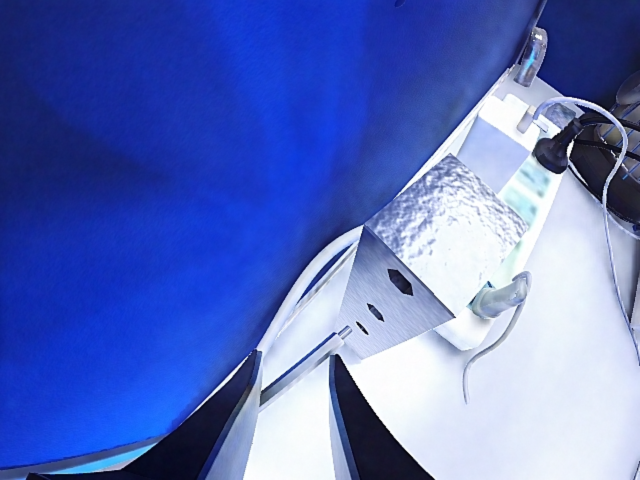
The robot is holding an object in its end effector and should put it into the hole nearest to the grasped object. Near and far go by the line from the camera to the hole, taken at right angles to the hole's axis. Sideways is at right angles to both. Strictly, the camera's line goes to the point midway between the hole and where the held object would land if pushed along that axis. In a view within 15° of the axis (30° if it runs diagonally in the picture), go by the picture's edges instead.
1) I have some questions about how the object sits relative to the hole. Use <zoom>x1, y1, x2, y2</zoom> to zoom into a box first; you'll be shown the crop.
<zoom>280, 290, 410, 420</zoom>
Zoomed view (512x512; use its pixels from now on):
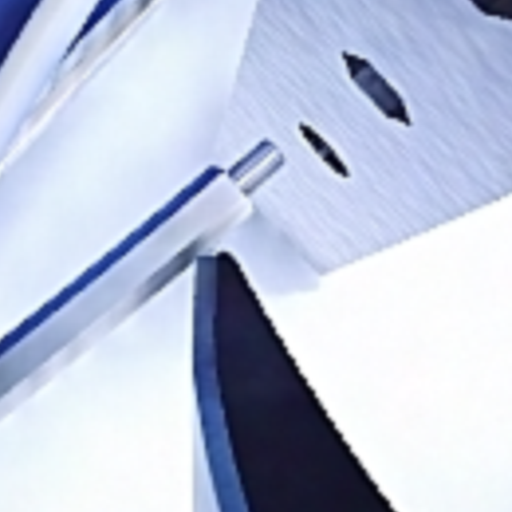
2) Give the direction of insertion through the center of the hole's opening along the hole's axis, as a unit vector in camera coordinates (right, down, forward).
[0.76, -0.60, 0.26]
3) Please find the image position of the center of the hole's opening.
x=376, y=88
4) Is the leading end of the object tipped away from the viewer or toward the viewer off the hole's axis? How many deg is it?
away, 1.4°
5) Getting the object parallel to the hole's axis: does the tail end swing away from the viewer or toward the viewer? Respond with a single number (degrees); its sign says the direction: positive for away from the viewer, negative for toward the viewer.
+1.4
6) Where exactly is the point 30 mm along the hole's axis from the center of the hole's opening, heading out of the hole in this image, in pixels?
x=124, y=308
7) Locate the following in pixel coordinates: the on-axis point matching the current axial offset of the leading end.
x=287, y=168
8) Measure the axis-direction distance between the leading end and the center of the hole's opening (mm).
11.0 mm
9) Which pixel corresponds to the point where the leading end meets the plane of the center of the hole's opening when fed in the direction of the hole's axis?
x=366, y=69
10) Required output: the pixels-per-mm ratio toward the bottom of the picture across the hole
10.9
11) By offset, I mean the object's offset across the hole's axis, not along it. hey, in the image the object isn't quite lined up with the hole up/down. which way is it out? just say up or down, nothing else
up
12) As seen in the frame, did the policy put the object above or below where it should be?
Above
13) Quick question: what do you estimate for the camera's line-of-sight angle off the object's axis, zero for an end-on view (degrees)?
79.2°
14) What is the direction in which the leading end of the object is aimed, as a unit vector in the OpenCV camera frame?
[0.76, -0.59, 0.29]
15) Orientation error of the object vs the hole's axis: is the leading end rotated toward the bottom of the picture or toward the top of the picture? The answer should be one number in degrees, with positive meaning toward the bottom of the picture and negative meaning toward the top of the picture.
+0.1
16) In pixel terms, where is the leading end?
x=275, y=150
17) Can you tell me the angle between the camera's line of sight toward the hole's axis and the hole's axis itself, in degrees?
75.5°
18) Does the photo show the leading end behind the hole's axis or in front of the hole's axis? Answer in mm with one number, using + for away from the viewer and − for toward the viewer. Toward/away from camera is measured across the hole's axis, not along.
-2.0
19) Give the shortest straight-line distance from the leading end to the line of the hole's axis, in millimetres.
2.8 mm
